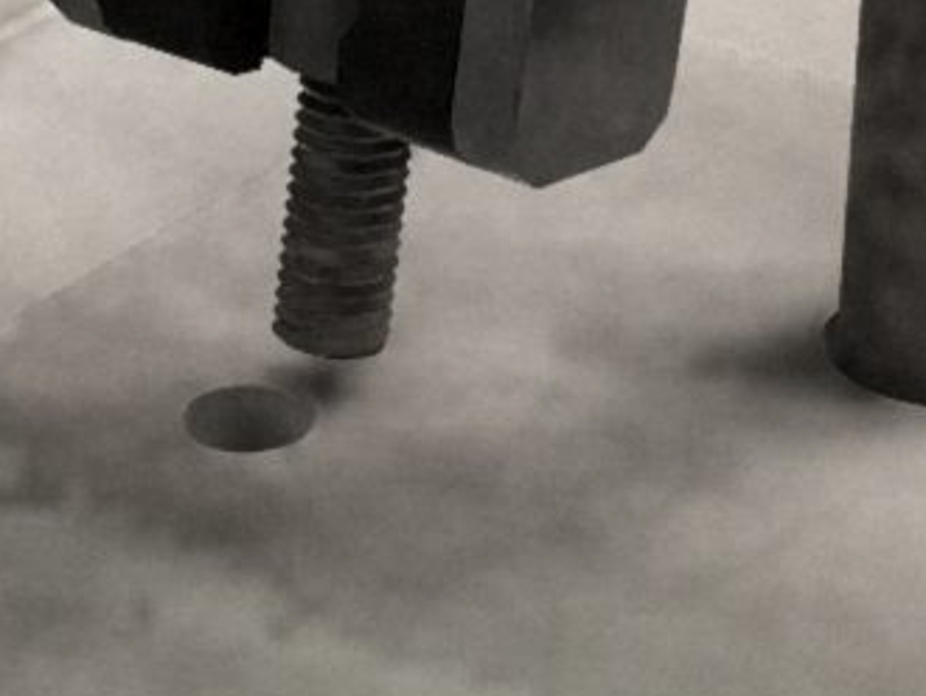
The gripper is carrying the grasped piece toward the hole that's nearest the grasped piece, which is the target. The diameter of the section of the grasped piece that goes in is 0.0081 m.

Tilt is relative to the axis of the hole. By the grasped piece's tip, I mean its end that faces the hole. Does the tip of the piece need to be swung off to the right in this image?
Yes.
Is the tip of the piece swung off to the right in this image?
No.
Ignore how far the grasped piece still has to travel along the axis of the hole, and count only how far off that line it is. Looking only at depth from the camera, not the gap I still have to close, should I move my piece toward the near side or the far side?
Toward the near side.
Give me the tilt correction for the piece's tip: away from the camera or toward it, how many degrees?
Away from the camera, 8°
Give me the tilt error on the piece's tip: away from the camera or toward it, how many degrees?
Toward the camera, 8°
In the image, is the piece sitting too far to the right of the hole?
Yes
